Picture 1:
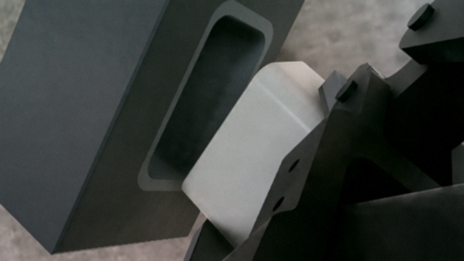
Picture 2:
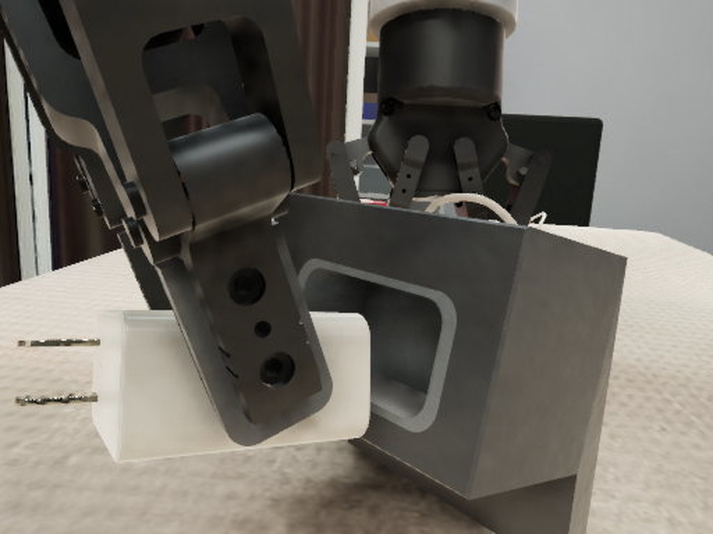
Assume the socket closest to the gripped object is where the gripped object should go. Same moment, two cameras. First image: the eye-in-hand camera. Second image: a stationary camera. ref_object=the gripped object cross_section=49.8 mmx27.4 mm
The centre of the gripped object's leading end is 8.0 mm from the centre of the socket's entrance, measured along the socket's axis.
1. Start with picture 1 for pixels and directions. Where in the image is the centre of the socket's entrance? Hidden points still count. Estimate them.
[209, 103]
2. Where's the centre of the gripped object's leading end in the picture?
[241, 126]
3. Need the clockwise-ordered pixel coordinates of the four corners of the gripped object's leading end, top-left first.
[262, 61], [308, 59], [225, 175], [174, 193]
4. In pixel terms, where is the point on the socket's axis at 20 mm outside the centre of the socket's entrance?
[261, 135]
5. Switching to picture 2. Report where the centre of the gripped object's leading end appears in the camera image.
[322, 366]
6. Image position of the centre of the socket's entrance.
[358, 335]
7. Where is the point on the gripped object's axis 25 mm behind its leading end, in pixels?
[224, 370]
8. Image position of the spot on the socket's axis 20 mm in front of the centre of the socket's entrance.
[296, 332]
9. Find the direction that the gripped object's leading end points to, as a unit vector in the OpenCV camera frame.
[0.88, 0.04, 0.48]
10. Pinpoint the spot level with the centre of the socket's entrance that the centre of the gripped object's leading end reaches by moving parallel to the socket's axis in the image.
[345, 367]
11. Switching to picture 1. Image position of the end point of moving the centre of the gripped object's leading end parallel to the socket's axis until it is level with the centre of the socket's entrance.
[222, 114]
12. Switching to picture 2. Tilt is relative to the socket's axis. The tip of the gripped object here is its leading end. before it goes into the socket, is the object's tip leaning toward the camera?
yes
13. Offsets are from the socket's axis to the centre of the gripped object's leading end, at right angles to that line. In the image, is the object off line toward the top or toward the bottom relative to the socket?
Toward the bottom
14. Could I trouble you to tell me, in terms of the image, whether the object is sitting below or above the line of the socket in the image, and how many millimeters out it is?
Below, 8.1 mm
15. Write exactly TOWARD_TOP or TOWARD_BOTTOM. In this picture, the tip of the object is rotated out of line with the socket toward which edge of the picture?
TOWARD_TOP
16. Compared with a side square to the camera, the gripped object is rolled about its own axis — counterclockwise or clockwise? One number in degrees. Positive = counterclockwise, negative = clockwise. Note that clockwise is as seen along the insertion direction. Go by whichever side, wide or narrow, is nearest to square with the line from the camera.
-6
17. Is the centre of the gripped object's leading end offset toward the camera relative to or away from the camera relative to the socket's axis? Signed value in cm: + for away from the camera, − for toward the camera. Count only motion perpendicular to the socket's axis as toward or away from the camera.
+0.45
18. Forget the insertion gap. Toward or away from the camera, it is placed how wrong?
Too far away from the camera
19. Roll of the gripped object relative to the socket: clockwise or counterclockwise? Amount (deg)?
Counterclockwise, 12°
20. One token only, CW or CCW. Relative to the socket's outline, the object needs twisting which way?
CW
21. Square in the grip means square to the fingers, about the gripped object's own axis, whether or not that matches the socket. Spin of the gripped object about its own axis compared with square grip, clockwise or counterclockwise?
Counterclockwise
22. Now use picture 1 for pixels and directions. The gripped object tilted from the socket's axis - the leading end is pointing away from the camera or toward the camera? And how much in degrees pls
Toward, 9°
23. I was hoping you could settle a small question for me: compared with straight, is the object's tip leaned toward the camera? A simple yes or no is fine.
Yes
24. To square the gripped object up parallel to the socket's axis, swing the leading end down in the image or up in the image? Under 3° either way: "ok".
Down
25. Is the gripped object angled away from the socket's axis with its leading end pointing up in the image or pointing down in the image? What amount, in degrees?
Up, 13°
